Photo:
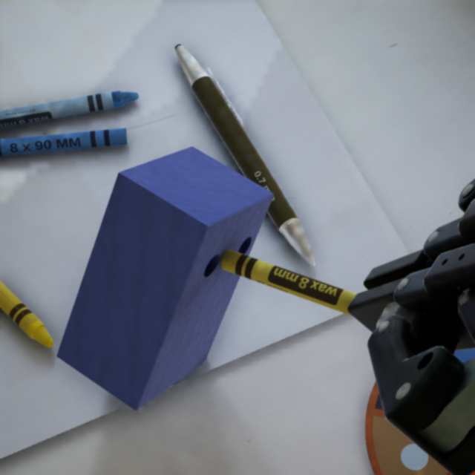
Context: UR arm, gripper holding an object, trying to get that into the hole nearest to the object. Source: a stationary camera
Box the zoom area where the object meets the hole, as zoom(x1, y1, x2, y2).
zoom(180, 200, 290, 310)
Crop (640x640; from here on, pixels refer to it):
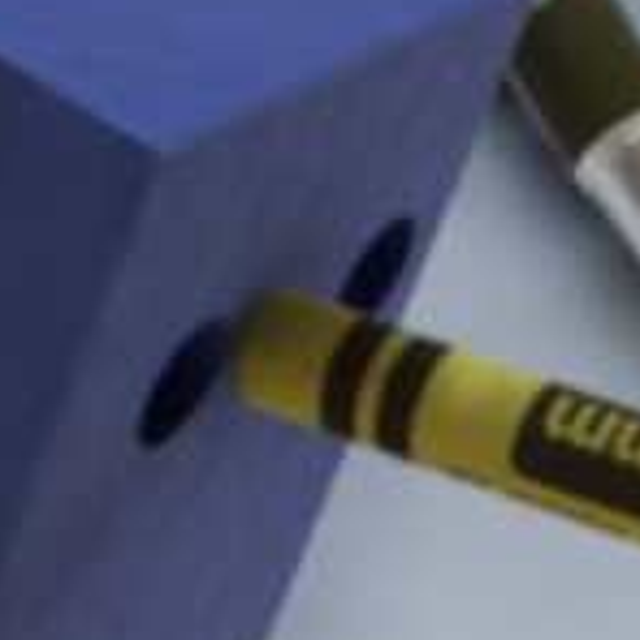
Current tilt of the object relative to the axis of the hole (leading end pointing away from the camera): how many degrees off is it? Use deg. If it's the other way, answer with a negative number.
5
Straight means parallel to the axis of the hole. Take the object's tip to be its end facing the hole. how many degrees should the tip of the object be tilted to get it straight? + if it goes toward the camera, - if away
+5°
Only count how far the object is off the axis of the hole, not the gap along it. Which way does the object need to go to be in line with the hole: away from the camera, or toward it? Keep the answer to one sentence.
It needs to go toward the camera.
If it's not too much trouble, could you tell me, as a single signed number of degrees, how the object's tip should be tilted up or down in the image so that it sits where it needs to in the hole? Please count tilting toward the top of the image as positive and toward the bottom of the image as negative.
+11°
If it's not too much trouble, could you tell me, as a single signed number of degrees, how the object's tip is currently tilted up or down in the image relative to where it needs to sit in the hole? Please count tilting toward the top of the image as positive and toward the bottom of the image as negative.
-11°
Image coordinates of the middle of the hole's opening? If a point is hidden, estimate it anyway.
[183, 383]
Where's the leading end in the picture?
[266, 345]
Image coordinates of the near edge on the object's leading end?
[245, 333]
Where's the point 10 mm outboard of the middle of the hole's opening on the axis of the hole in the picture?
[310, 460]
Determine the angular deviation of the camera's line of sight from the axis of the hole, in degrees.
72°
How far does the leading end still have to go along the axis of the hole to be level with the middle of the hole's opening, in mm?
2 mm
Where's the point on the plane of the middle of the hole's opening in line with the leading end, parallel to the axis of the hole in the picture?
[246, 333]
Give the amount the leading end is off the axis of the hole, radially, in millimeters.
7 mm
